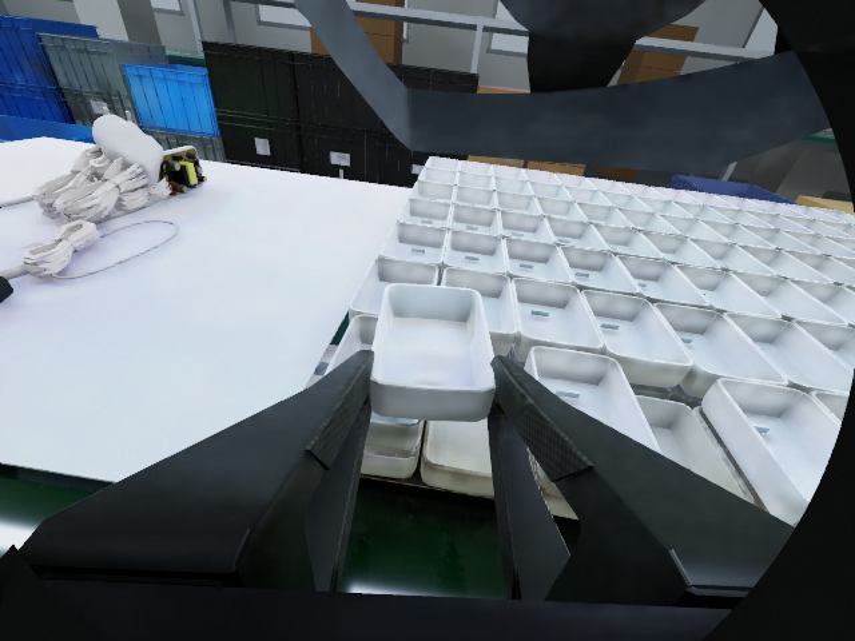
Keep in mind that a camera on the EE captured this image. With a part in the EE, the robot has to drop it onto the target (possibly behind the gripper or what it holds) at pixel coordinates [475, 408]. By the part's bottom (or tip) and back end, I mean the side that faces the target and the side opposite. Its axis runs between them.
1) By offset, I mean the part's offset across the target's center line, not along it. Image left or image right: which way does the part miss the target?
Image left

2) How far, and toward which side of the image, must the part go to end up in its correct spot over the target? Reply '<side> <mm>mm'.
right 21mm

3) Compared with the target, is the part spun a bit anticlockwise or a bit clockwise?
anticlockwise

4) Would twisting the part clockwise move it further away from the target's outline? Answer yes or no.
No

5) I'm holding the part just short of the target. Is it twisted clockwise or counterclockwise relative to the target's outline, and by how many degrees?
Counterclockwise, 6 degrees.
